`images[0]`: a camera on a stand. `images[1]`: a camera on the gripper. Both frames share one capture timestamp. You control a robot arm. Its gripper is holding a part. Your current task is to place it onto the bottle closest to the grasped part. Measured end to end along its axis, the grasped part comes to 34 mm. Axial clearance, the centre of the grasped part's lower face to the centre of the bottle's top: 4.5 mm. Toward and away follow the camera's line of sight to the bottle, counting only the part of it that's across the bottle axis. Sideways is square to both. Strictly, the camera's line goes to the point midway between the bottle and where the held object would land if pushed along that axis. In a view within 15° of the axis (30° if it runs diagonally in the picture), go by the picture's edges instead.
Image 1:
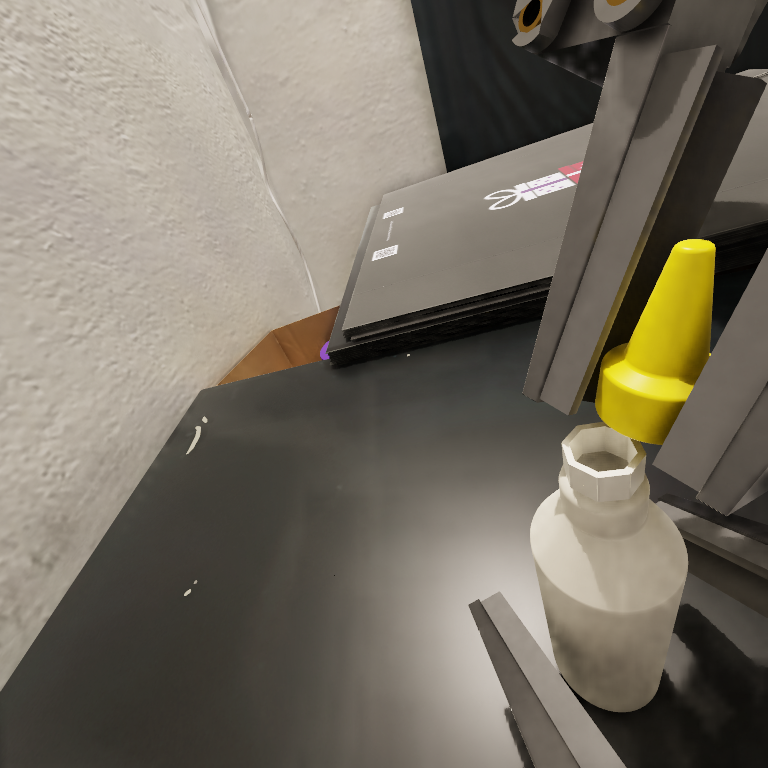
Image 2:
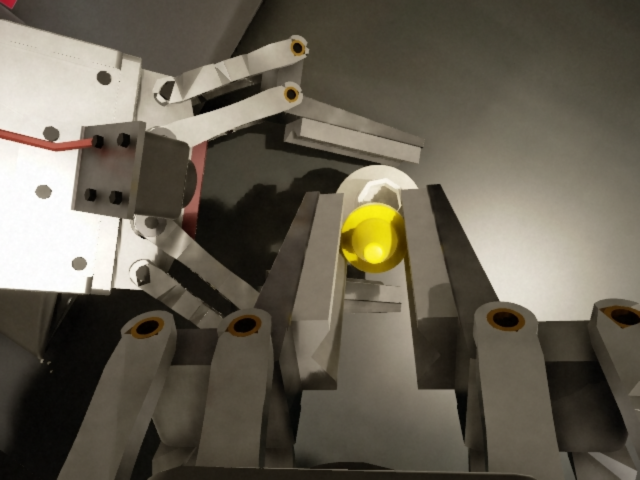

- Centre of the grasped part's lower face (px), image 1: [650, 412]
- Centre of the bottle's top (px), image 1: [601, 448]
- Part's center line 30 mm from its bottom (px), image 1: [688, 268]
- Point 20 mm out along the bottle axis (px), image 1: [601, 374]
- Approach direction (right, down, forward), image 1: [0.32, 0.75, 0.57]
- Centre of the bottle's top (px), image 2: [381, 201]
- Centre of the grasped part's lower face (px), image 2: [374, 234]
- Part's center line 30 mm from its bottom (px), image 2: [374, 250]
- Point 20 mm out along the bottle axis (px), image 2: [385, 196]
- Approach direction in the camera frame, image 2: [0.08, 0.00, 1.00]
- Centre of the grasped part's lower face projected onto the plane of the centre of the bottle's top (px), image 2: [374, 234]
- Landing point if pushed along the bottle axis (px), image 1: [648, 427]

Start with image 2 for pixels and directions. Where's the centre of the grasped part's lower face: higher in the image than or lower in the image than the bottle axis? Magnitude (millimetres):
Lower, 10.5 mm

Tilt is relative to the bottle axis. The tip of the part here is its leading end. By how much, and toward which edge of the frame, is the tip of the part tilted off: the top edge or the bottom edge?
8° toward the top edge

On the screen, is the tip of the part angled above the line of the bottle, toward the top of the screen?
Yes

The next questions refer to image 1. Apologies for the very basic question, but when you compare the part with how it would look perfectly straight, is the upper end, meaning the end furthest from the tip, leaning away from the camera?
Yes

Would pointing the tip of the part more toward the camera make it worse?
Yes
